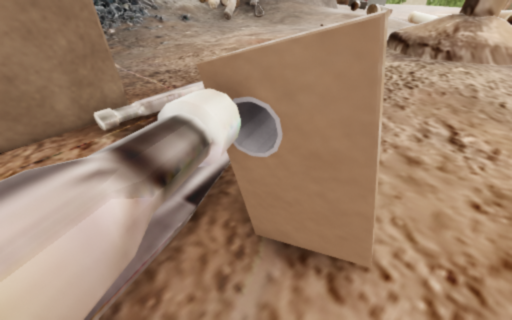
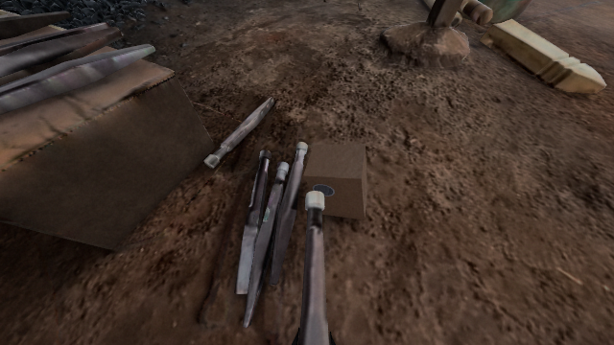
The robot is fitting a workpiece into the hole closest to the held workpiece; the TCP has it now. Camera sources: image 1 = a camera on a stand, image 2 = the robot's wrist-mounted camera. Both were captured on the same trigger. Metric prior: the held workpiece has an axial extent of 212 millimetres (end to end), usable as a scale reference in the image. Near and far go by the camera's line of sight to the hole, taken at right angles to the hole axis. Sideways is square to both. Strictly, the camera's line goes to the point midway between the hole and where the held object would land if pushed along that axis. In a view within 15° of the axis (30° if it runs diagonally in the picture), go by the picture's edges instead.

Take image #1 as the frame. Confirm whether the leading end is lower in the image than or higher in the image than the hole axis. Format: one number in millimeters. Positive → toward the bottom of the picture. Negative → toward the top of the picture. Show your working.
Leading end at (214, 117), hole at (251, 129)
Gap along the axis ≈ 12.4 mm
Pushed straight in, it lands at (234, 105)
Its miss has a component of 29.3 px toward the top of the picture
Scale that way ≈ 2.64 px/mm
Offset = 29.3 / 2.64 = 11.1 mm
Answer: -11.1
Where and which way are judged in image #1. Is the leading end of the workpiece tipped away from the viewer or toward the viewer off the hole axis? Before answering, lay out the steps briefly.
If it were straight, the workpiece would be seen about 46° from end-on
It's seen about 32° from end-on
Its rear end leans 46 - 32 = 14° toward the viewer, so its leading end points away from the viewer
Answer: Away
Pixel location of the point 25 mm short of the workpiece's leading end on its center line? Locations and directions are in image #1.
(169, 151)
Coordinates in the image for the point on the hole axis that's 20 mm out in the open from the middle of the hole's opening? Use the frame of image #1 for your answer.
(221, 155)
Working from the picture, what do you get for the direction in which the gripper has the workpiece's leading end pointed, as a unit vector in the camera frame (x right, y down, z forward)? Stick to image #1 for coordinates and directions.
[0.26, -0.49, 0.83]
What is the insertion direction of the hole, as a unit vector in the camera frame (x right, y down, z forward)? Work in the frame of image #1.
[0.47, -0.53, 0.71]
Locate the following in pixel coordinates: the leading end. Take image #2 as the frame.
(315, 194)
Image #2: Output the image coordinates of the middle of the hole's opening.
(323, 190)
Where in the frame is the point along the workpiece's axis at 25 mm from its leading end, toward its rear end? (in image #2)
(314, 215)
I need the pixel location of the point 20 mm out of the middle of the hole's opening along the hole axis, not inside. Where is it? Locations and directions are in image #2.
(319, 205)
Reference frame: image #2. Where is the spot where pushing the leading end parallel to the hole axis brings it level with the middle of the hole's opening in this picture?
(317, 185)
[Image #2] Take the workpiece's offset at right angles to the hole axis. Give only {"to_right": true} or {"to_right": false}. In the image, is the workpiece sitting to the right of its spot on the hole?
{"to_right": false}
